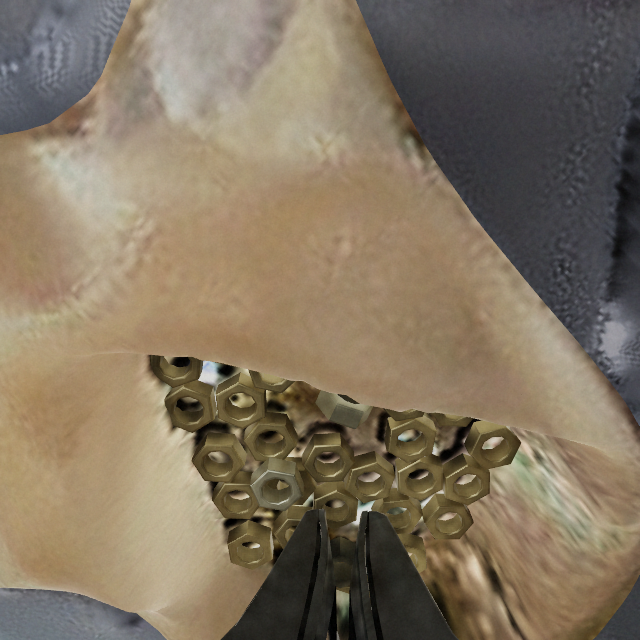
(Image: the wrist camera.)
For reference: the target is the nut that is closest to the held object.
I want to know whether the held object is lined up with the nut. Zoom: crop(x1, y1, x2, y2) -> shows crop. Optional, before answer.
crop(260, 460, 410, 610)
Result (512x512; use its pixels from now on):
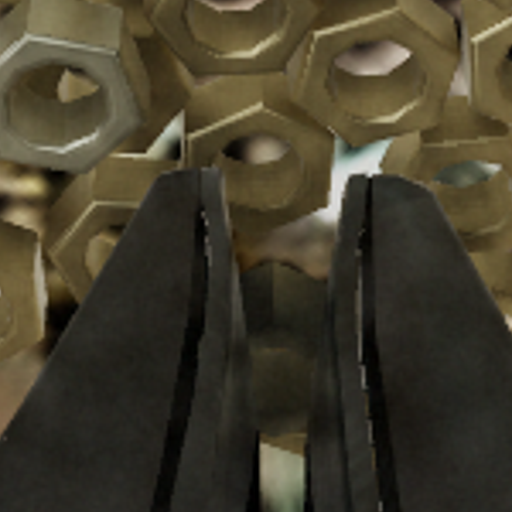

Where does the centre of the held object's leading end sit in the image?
(274, 318)

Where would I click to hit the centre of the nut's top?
(258, 174)

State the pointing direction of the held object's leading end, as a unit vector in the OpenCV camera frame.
[0.04, -0.50, 0.86]

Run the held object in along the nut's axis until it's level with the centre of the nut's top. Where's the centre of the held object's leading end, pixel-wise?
(268, 238)

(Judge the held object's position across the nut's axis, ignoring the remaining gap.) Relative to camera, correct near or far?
Near

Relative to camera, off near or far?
Far

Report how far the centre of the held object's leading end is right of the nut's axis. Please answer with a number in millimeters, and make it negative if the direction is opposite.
0.3

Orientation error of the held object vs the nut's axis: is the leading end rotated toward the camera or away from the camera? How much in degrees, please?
Toward, 7°

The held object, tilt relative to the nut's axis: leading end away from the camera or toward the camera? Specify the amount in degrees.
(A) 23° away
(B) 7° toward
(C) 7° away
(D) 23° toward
B
